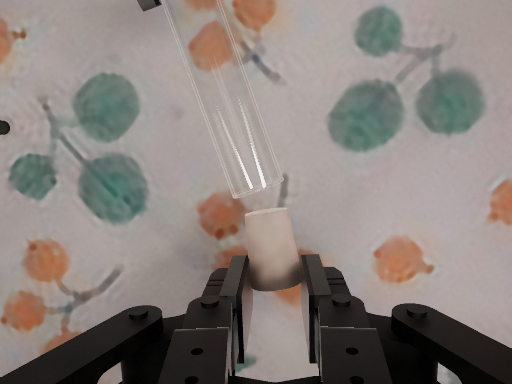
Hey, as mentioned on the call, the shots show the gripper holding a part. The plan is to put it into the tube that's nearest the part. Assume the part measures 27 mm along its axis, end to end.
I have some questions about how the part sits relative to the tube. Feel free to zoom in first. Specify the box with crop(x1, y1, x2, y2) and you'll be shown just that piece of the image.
crop(160, 120, 320, 280)
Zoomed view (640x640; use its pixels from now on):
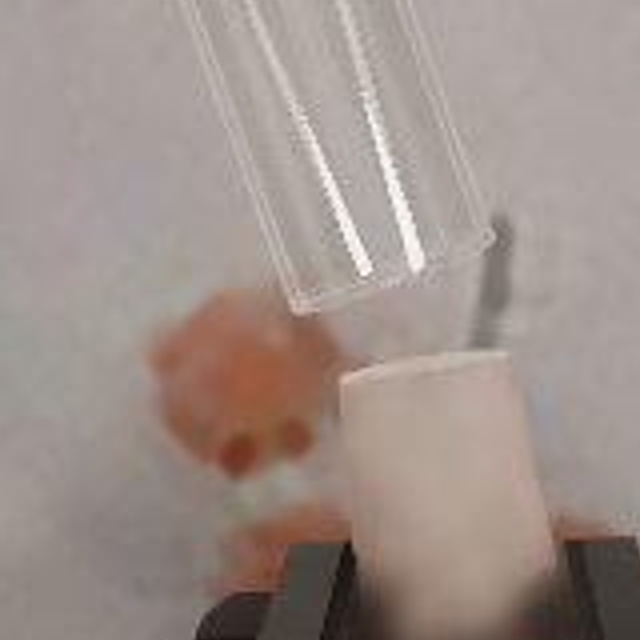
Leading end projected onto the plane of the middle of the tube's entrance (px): [393, 278]
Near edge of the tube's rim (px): [397, 284]
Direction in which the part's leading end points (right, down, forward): [-0.15, -0.99, -0.06]
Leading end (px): [424, 364]
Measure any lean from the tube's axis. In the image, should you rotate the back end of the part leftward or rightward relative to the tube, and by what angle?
Rightward, 11°
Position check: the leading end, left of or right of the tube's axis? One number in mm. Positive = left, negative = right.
0.1
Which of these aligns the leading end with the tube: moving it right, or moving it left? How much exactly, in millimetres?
Right, 0.1 mm
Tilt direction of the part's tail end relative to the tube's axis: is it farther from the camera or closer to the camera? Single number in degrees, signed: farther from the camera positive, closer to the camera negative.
-1
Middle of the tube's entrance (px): [394, 277]
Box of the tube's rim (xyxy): [306, 245, 484, 310]
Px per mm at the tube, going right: 11.0
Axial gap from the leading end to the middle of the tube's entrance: 8.3 mm
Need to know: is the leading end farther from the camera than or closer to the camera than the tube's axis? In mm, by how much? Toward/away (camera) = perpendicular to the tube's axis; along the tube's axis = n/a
Hard to tell from this view: somewhere between 12.0 mm closer and 9.0 mm farther. I'd look again from closer, or from another side.
